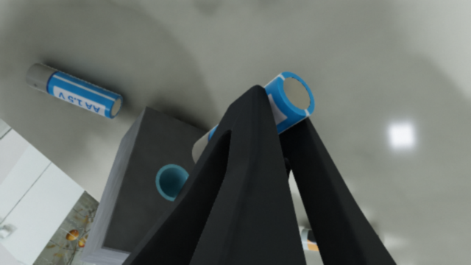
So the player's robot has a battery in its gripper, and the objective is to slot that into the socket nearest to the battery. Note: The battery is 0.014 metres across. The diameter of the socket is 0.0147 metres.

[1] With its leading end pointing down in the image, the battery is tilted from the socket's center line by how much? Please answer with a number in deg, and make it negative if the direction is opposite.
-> 0
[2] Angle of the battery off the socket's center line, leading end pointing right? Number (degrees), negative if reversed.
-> 0
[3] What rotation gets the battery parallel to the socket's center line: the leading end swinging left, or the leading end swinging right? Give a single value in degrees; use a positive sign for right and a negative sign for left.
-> 0
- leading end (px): [206, 157]
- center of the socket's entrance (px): [174, 182]
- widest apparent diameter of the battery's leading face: 36 px
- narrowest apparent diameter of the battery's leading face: 28 px
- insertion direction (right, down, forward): [-0.56, 0.41, 0.72]
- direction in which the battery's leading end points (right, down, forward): [-0.56, 0.41, 0.72]
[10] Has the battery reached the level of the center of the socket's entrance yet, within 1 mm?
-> no
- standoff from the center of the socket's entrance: 34.5 mm
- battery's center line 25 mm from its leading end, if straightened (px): [243, 130]
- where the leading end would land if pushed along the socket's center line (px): [170, 183]
